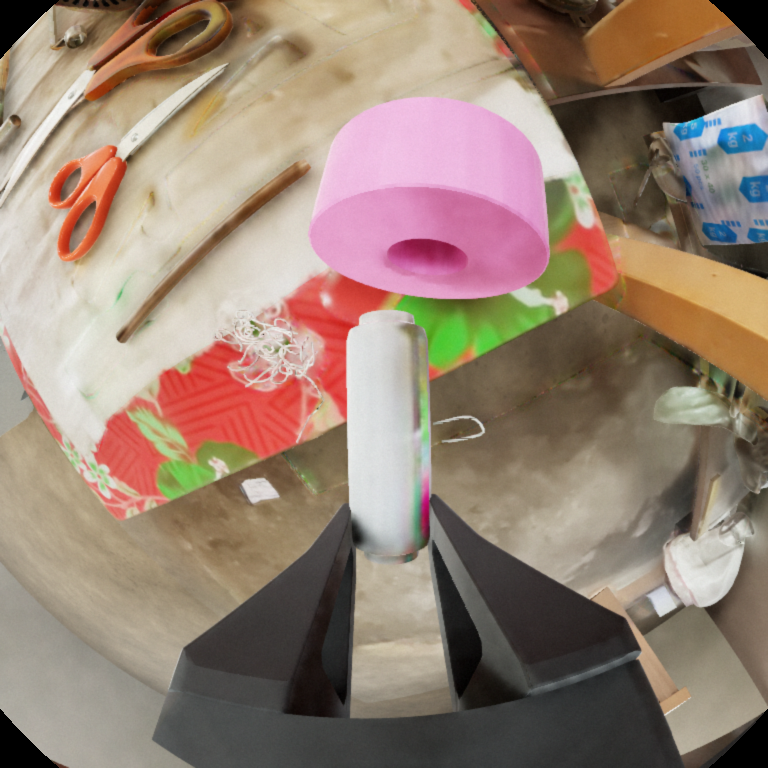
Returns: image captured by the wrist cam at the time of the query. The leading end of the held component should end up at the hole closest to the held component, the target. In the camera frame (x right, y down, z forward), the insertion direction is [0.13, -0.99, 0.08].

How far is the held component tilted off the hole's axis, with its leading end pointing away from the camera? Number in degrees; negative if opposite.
+1

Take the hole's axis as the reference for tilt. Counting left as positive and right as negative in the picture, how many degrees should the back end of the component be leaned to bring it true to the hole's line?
8°

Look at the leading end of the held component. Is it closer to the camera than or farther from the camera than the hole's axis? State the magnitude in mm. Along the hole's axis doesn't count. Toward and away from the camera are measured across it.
0.6 mm farther
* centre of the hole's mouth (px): [427, 258]
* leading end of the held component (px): [386, 318]
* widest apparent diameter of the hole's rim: 82 px
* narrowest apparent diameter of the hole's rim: 35 px
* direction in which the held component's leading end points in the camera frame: [-0.02, -1.00, 0.10]
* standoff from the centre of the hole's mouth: 22.8 mm
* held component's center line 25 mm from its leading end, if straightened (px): [376, 395]
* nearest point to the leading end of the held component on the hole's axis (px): [421, 321]
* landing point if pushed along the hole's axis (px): [394, 255]
